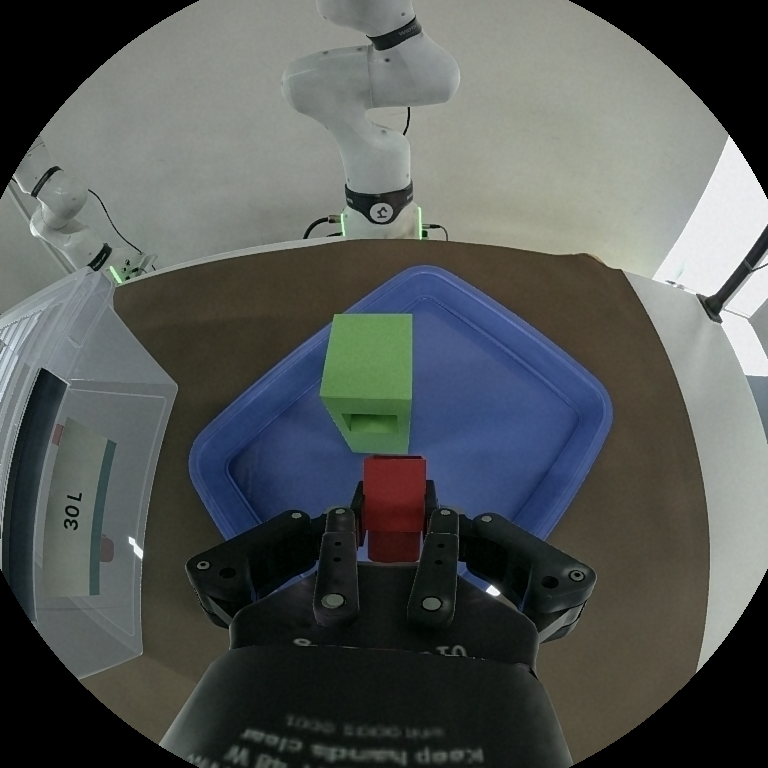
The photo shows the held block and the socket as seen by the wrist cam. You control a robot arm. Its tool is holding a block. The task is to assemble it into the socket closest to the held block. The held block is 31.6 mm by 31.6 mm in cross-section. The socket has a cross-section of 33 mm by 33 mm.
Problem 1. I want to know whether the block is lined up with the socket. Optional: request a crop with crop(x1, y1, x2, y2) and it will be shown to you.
crop(290, 340, 520, 570)
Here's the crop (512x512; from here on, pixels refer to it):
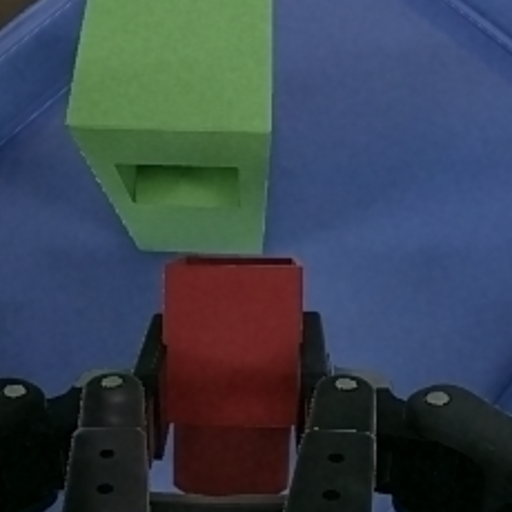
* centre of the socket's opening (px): [181, 187]
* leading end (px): [236, 260]
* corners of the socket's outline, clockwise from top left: [113, 163], [238, 167], [240, 207], [133, 203]
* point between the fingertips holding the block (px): [234, 344]
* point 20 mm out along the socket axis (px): [176, 255]
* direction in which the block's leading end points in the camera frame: [0.02, -0.98, 0.18]
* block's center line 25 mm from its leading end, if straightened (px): [232, 361]
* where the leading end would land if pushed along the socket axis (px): [240, 169]
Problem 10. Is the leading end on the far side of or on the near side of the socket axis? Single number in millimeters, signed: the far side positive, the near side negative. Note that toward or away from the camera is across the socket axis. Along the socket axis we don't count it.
-15.8
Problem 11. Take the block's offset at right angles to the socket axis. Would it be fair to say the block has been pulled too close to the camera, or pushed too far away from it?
pulled
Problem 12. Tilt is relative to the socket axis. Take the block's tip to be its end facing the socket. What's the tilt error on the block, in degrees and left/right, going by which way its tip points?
2° left
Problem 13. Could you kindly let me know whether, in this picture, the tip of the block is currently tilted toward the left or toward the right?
The tip is tilted toward the left.
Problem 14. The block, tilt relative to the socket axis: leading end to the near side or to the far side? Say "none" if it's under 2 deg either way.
near side
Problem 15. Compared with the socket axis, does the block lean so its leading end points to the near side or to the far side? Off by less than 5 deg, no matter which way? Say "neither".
near side
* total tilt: 17 deg
